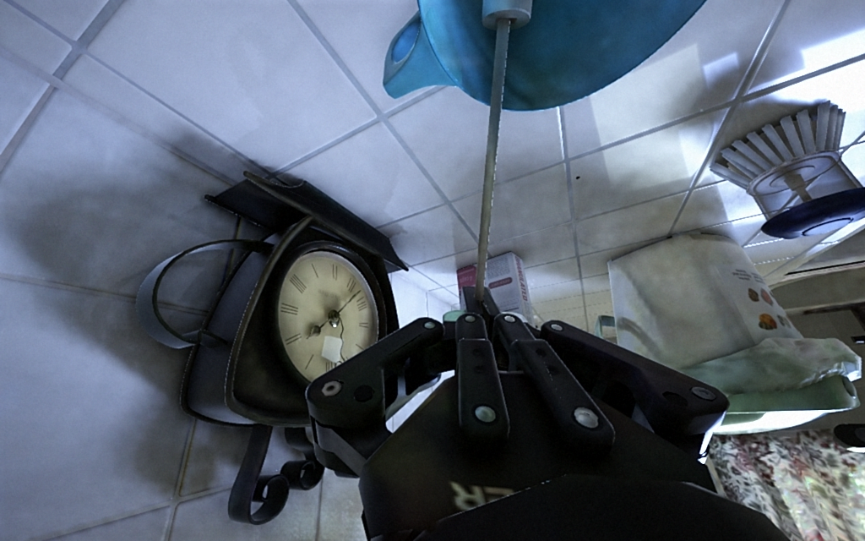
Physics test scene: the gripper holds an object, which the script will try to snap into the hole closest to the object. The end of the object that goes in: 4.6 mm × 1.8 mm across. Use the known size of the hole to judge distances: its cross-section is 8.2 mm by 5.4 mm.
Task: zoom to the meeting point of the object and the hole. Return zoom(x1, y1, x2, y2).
zoom(440, 0, 560, 120)
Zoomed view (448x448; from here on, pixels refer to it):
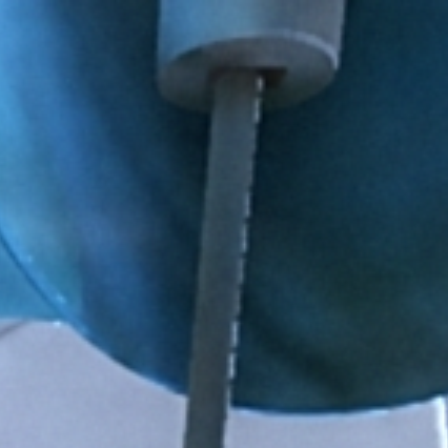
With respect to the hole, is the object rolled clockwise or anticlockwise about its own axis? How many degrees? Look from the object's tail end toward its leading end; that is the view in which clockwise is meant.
Can't tell exactly from this view: somewhere between 7° anticlockwise and 40° anticlockwise. A closer look or another angle would help.
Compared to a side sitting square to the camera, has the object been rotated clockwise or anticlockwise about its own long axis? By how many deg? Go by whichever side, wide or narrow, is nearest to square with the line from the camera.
Unclear from this view: probably between 8° clockwise and 24° anticlockwise. I'd look again from closer, or from another side.
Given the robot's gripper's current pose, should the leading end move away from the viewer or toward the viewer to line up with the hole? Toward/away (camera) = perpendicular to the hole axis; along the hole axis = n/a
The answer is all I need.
Away
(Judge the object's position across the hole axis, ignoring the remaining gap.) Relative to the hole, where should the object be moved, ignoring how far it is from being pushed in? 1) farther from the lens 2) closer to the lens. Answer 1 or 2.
1
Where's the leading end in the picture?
(238, 75)
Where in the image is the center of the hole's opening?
(244, 78)
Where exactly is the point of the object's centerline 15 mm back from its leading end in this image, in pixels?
(223, 244)
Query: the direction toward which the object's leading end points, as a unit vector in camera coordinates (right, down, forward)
[0.03, -0.94, -0.33]
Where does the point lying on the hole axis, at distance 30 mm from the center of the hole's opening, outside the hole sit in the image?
(216, 396)
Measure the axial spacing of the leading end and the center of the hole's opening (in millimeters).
1.2 mm
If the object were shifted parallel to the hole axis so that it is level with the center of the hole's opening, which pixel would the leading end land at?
(239, 61)
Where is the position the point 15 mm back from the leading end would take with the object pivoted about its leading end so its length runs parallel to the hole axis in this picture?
(223, 245)
